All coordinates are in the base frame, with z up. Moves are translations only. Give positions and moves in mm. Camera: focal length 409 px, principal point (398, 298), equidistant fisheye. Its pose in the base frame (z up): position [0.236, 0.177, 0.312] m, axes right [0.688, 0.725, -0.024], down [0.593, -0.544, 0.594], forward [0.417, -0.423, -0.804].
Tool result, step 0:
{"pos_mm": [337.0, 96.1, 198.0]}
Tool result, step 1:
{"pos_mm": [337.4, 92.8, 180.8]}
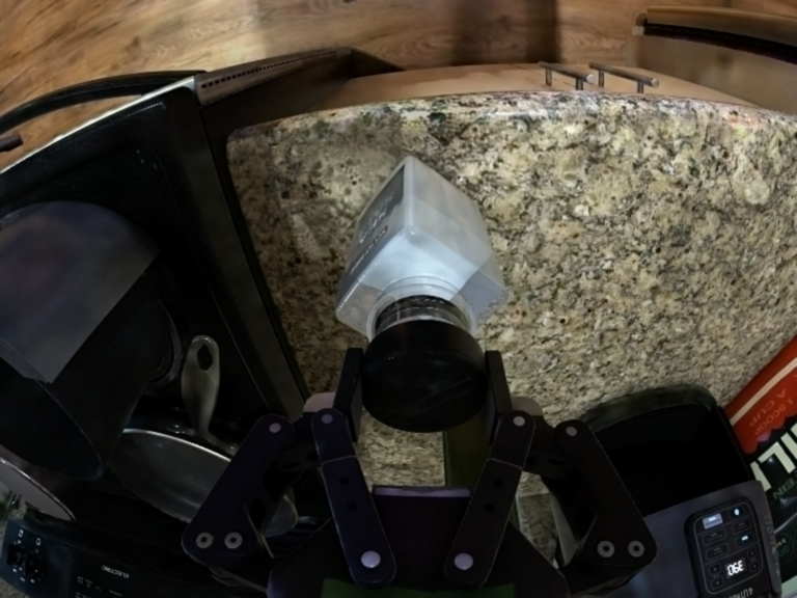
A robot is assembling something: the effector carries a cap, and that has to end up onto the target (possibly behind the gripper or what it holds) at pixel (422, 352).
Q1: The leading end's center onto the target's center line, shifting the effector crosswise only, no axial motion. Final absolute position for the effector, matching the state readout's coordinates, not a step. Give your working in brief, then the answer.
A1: Now at [337.4, 92.8, 180.8]
Move by [2.0, -2.6, 0.0]
x: 337.4 + 2.0 = 339.4
y: 92.8 - 2.6 = 90.2
z: 180.8 + 0.0 = 180.8
Answer: [339.4, 90.2, 180.8]
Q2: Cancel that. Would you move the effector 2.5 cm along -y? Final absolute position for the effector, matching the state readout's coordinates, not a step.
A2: [337.4, 67.8, 180.8]
